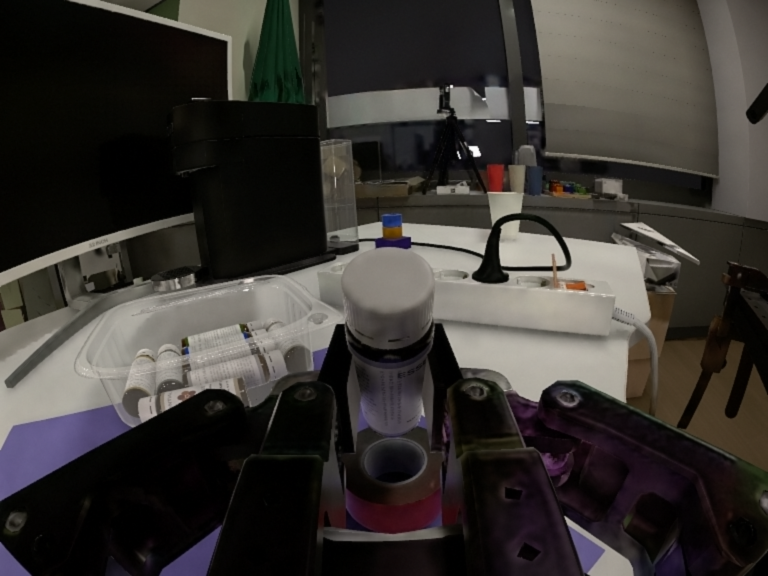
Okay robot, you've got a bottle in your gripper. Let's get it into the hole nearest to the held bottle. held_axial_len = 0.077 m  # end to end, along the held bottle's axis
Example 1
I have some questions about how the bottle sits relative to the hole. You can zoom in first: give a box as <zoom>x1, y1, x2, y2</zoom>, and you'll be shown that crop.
<zoom>290, 196, 670, 576</zoom>
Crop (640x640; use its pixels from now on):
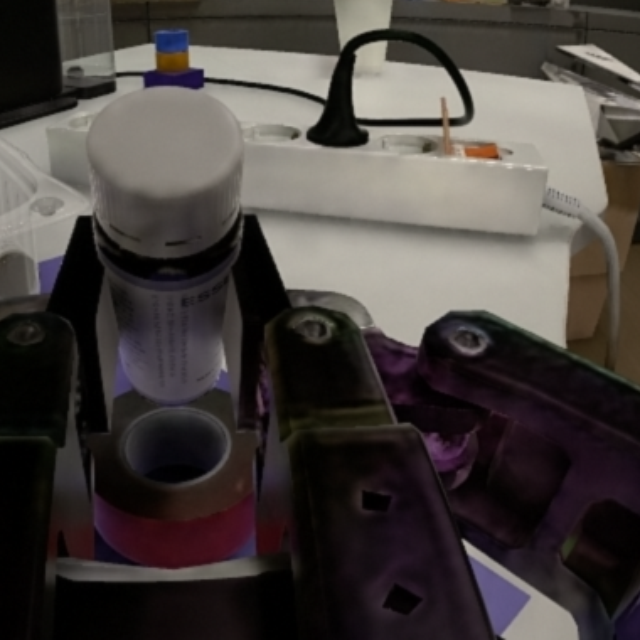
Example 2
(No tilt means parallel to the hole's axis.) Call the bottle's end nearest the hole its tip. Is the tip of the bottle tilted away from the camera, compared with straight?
Yes
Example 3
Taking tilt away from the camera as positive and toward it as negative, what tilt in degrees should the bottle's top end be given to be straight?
+28.0°
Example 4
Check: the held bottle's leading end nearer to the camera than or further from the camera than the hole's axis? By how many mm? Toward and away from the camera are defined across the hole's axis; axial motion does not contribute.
2.3 mm further
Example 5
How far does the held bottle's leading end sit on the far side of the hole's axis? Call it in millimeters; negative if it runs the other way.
2.3
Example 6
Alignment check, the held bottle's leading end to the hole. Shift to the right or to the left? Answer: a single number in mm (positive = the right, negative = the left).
-0.2
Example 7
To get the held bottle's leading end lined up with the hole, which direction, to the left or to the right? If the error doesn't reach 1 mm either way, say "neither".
neither
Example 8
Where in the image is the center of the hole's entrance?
(175, 444)
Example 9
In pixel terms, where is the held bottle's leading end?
(172, 364)
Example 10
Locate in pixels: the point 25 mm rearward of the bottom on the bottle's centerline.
(171, 317)
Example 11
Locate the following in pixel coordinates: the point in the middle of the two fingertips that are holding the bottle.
(169, 262)
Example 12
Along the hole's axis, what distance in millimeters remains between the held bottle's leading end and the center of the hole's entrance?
26.6 mm
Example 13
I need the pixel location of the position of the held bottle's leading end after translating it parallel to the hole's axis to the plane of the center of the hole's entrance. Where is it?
(176, 438)
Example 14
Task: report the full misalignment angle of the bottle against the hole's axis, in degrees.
28.0
